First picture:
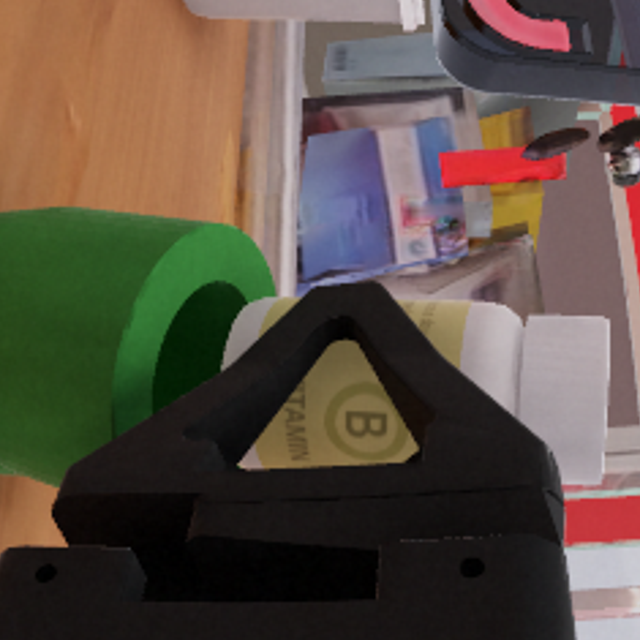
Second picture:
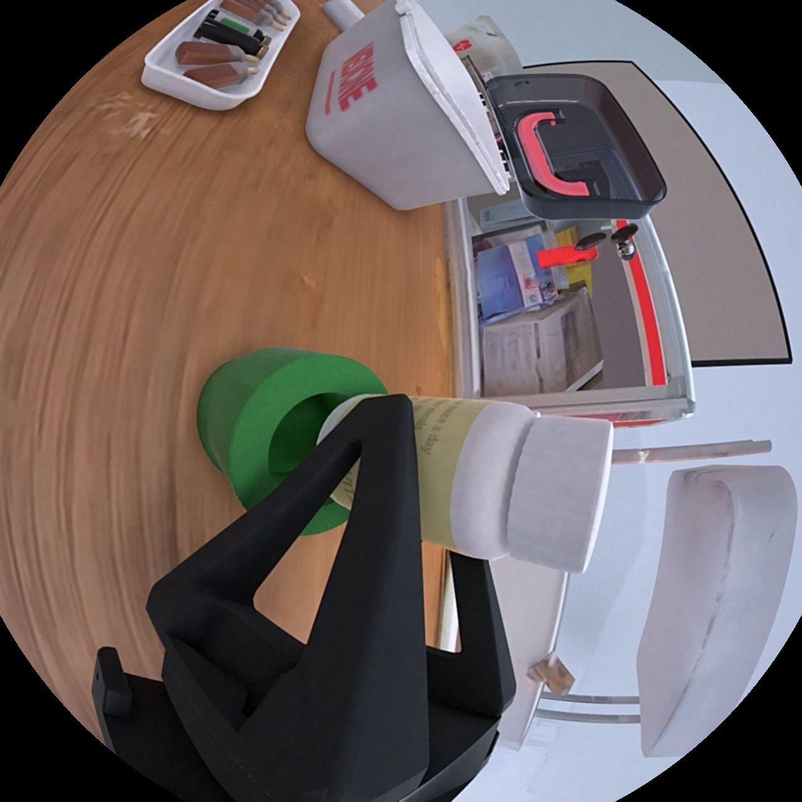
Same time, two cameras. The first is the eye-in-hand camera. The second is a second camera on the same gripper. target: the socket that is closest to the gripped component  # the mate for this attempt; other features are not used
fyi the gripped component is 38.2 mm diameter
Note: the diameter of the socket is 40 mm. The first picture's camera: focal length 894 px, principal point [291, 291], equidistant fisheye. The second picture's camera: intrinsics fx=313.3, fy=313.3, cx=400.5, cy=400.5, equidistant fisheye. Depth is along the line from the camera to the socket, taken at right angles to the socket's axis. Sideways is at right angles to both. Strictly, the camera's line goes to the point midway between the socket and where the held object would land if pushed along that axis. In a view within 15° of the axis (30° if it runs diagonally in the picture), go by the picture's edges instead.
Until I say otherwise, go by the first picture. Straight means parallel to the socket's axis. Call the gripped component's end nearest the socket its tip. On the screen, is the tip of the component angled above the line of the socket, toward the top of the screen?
No

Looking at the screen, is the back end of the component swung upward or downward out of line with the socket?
upward

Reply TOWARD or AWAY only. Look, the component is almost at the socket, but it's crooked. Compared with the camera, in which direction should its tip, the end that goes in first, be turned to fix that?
AWAY

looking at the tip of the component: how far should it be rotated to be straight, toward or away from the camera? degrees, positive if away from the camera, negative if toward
+5.8°

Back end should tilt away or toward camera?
toward

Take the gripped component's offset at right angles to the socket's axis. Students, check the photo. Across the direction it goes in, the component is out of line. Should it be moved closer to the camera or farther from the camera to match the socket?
Closer
